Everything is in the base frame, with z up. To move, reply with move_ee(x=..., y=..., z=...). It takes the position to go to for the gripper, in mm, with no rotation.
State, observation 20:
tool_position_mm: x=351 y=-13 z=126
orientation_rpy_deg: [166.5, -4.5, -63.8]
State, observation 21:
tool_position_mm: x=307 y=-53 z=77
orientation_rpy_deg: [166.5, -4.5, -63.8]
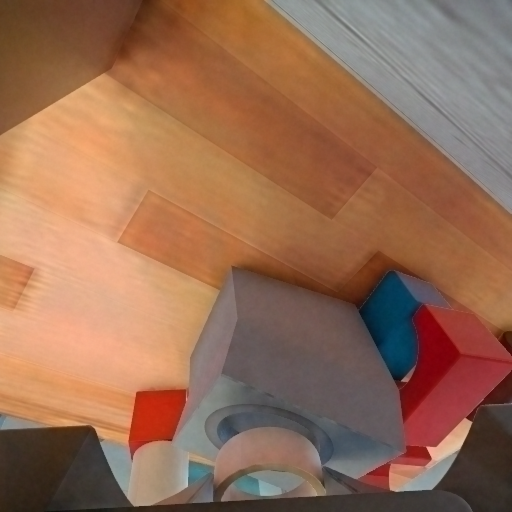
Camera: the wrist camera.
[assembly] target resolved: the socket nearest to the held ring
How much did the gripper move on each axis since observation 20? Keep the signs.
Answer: x=-44 y=-40 z=-49
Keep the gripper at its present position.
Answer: move_ee(x=307, y=-53, z=77)
